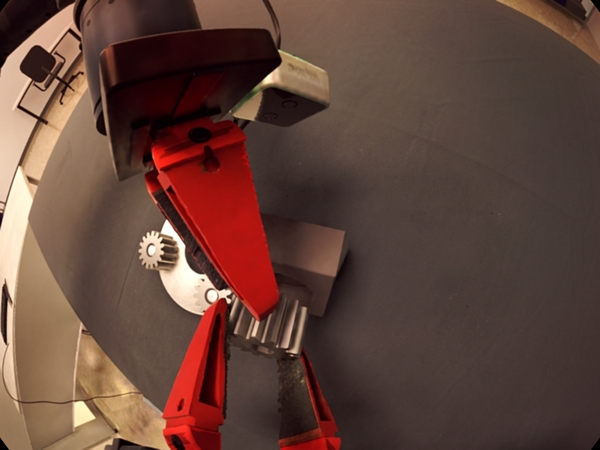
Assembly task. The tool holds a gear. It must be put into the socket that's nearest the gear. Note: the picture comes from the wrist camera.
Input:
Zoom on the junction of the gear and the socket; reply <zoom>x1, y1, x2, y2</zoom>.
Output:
<zoom>190, 190, 390, 390</zoom>
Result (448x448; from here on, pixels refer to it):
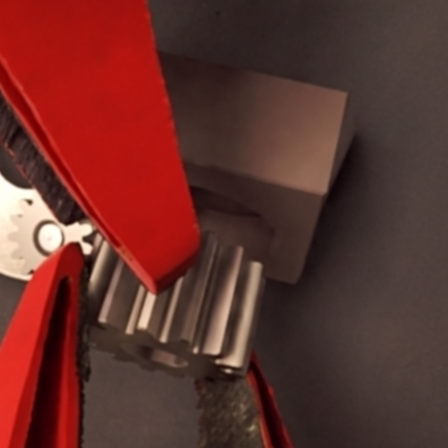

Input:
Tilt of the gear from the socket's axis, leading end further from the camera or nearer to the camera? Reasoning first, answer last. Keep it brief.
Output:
If it were straight, the gear would be seen about 71° from end-on
It's seen about 68° from end-on
Its rear end leans 71 - 68 = 3° nearer to the camera, so its leading end points further from the camera
Final answer: Further

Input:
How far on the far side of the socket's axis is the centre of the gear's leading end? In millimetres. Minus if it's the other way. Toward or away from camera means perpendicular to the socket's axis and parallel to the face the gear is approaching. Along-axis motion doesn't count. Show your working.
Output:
Leading end at [180, 259], socket at [203, 223]
Gap along the axis ≈ 19.6 mm
Pushed straight in, it lands at [204, 192]
Its miss has a component of 29.9 px nearer to the camera
Scale that way ≈ 1.48 px/mm
Offset = 29.9 / 1.48 = 20.2 mm
Final answer: -20.2

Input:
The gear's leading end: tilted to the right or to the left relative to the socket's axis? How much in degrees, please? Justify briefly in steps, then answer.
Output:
Leading end at [180, 259]
20 mm back along its center line: [159, 334]
If it were straight, that would be at [154, 334]
The difference has a component of 5.2 px to the right
At about 4.36 px/mm, that's 5.2 / 4.36 = 1.2 mm
Its rear end leans asin(1.2 / 20) = 3° that way, so its leading end points to the left
Final answer: Left, 3°

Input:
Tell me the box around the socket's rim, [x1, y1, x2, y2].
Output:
[131, 182, 278, 258]

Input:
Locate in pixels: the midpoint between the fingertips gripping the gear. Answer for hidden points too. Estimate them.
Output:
[163, 300]

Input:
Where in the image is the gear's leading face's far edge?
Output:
[172, 286]

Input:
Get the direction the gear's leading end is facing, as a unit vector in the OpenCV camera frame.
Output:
[0.19, -0.72, 0.66]

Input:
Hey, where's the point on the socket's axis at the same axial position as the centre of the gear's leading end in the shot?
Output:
[182, 284]

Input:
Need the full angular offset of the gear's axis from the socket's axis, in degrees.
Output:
5°
